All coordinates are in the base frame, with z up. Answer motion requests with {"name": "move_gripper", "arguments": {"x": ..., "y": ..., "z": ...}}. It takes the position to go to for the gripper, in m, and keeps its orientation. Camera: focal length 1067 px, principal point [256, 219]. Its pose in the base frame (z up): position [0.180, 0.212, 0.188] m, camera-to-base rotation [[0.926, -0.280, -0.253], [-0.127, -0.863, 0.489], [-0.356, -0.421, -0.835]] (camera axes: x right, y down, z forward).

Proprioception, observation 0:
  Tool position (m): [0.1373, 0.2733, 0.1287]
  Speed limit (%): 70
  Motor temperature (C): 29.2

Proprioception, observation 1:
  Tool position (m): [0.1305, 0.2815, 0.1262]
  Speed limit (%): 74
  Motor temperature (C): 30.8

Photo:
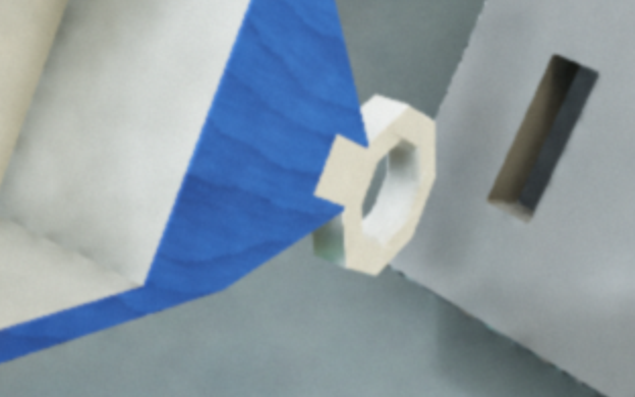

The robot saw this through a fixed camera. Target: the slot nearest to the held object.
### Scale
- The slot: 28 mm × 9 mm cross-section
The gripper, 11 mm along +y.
{"name": "move_gripper", "arguments": {"x": 0.1305, "y": 0.2925, "z": 0.1262}}

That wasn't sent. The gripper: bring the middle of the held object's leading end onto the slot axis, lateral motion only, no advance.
{"name": "move_gripper", "arguments": {"x": 0.1436, "y": 0.2863, "z": 0.1334}}
